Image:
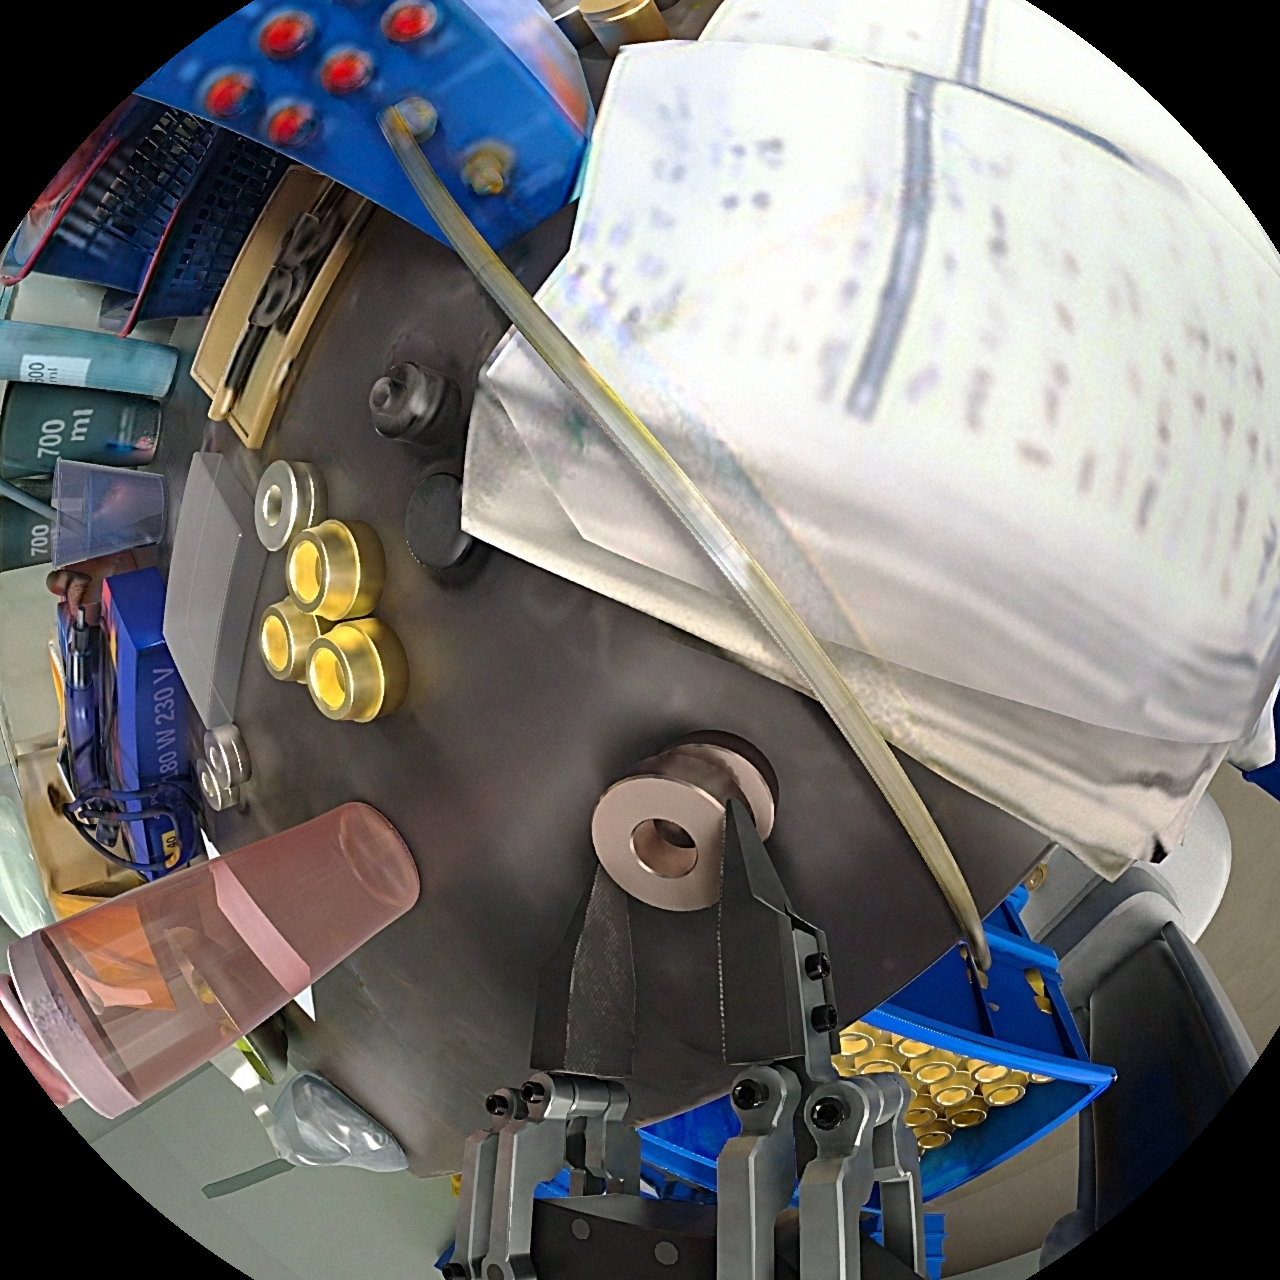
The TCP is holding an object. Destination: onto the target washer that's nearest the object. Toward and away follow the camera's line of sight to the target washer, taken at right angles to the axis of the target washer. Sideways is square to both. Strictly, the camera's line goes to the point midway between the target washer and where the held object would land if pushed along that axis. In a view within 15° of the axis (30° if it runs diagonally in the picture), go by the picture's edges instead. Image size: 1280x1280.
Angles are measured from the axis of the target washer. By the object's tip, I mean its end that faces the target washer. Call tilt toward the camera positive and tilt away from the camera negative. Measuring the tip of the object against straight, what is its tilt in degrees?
+3.1°

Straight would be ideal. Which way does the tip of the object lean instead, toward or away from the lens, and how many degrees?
Toward the lens, 3.1°

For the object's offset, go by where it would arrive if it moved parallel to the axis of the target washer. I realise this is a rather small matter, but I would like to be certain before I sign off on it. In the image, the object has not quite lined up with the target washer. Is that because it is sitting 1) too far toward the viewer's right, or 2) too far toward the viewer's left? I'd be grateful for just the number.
2
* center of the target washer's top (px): (702, 810)
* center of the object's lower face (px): (681, 822)
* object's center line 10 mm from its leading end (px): (668, 842)
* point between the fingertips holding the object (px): (669, 829)
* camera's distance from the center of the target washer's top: 14.6 cm
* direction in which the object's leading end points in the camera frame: [0.40, -0.18, 0.90]
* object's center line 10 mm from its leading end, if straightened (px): (670, 840)
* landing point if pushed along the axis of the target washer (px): (692, 805)
